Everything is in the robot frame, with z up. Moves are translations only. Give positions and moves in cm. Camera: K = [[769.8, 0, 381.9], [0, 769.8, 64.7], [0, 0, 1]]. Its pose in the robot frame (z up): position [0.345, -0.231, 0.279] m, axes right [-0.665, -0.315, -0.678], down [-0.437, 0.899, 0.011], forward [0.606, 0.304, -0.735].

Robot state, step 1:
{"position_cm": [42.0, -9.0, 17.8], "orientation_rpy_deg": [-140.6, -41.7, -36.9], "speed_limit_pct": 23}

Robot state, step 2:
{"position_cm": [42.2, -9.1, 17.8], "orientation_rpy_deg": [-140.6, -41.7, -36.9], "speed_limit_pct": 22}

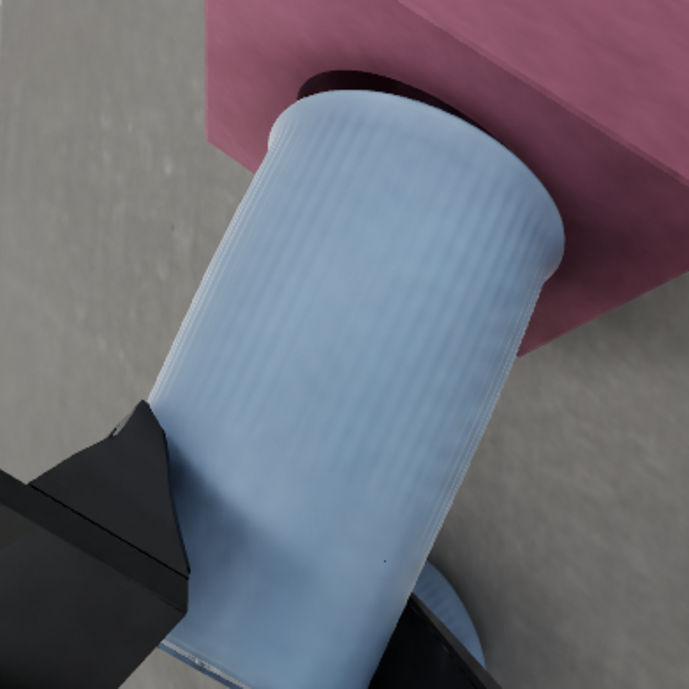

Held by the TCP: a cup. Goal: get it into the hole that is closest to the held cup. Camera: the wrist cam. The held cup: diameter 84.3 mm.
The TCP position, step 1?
[42.0, -9.0, 17.8]
